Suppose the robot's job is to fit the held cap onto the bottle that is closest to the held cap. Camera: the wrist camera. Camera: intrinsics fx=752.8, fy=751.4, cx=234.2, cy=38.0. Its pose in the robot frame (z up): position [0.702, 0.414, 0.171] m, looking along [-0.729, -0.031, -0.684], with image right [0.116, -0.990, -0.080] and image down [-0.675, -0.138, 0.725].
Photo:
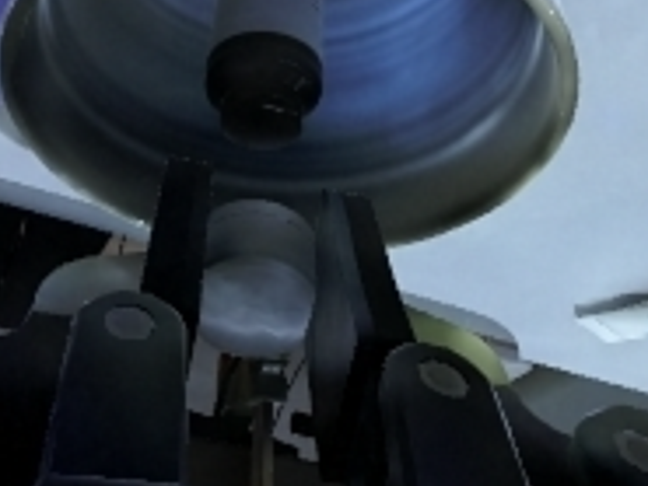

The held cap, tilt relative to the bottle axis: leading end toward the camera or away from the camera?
Away
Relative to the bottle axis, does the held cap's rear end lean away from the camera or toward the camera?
Toward
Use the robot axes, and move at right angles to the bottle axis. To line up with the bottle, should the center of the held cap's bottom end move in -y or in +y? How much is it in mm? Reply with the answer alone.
0 mm
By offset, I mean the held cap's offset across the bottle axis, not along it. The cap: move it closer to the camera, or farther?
Farther
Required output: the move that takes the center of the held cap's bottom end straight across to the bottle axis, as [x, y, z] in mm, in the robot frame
[-1.8, 0.1, 0.0]
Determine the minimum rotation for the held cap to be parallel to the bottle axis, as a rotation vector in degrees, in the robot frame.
[1, -21, 0]
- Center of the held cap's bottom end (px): (253, 249)
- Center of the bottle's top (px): (260, 126)
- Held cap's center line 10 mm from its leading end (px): (252, 293)
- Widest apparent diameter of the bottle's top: 83 px
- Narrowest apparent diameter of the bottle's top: 50 px
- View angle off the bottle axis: 53.3 degrees
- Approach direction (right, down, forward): [0.08, -0.72, 0.68]
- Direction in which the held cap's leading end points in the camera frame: [0.04, -0.43, 0.90]
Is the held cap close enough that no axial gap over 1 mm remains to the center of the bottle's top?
No
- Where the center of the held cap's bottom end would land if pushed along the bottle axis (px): (262, 121)
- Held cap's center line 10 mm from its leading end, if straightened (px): (249, 307)
